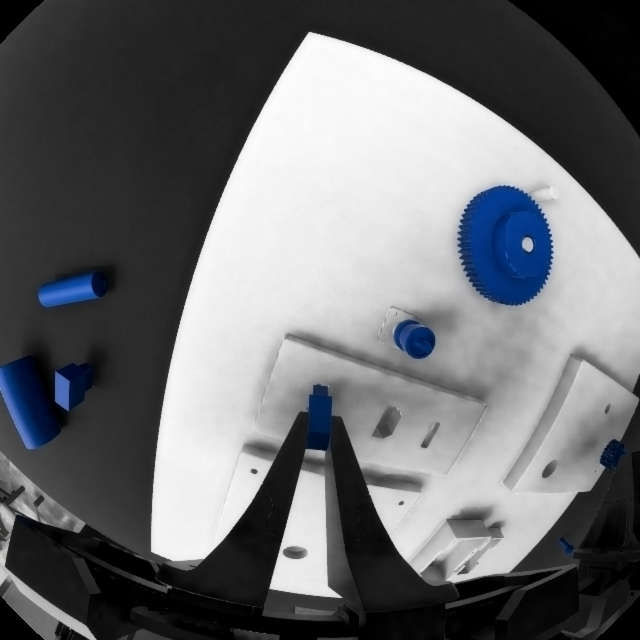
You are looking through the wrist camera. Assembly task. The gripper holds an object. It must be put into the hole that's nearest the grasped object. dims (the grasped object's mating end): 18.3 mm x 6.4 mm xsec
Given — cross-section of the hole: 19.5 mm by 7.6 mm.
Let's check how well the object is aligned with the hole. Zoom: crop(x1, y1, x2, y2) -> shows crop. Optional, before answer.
crop(250, 350, 370, 470)
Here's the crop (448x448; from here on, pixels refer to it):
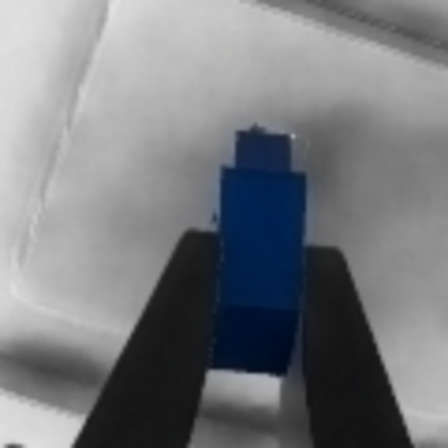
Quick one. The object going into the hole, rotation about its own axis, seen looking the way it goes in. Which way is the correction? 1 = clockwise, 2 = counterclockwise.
1
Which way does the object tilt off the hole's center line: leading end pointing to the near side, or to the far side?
near side
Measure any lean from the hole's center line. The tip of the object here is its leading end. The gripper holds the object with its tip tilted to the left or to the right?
The tip is tilted to the right.
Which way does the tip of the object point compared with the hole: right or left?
Right
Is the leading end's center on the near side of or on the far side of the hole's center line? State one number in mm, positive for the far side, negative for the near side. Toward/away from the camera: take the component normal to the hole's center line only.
-2.0
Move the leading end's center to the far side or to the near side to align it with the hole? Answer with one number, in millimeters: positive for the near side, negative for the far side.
-2.0
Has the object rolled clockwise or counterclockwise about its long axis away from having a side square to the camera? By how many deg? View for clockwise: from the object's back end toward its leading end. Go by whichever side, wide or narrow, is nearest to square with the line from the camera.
5° clockwise
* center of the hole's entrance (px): [253, 199]
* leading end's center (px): [255, 194]
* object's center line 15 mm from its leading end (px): [253, 272]
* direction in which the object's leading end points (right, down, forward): [0.01, -0.34, 0.94]
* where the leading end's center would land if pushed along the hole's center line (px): [254, 185]
